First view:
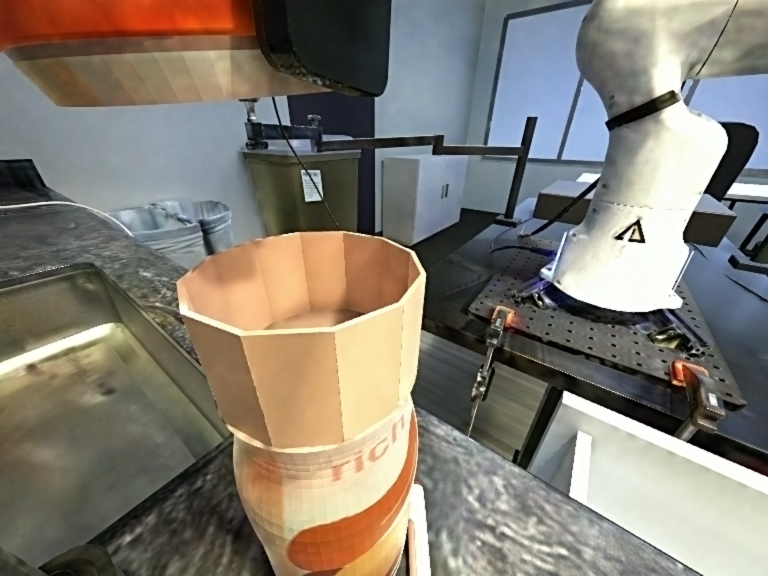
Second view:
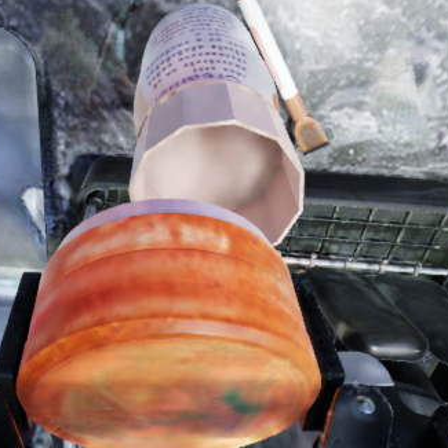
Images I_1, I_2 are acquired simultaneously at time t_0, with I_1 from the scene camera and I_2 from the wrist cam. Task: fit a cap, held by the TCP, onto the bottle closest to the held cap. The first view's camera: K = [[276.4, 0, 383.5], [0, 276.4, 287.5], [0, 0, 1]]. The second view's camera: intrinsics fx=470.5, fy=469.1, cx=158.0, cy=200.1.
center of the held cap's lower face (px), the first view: [237, 90]
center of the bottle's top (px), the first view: [311, 264]
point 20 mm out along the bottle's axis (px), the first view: [302, 191]
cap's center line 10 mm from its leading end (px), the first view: [220, 35]
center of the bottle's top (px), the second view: [216, 200]
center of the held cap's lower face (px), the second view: [164, 277]
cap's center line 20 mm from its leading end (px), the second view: [166, 338]
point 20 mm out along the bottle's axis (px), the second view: [220, 233]
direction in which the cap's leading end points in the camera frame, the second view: [-0.02, -0.70, 0.72]
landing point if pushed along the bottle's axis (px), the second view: [167, 199]
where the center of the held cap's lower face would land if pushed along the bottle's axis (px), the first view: [269, 251]

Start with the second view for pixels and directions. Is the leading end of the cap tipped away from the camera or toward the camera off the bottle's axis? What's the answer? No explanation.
toward

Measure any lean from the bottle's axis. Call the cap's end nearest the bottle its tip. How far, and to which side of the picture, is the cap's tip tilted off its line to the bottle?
2° to the left

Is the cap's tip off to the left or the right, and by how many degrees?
The left, 2°

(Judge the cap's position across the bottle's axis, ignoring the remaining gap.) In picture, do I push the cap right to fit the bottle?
Yes

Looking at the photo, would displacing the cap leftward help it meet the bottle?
No

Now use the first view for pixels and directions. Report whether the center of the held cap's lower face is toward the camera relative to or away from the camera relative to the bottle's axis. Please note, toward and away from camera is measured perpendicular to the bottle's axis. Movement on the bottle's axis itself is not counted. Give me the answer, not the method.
away
